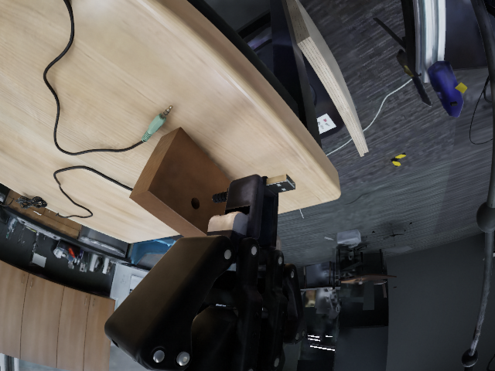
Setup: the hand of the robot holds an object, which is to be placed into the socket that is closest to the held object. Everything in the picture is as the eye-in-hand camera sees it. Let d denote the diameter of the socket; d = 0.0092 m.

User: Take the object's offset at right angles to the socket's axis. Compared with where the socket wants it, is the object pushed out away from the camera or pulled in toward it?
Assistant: Pulled in
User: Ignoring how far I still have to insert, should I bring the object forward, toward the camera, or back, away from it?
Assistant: I should bring it back.
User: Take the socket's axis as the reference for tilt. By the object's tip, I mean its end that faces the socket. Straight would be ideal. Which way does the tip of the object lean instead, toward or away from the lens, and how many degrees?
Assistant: Away from the lens, 4°
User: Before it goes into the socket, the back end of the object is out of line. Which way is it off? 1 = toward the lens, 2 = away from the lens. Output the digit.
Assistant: 1
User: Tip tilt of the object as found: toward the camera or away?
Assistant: As found, the tip is tilted 4° away from the camera.
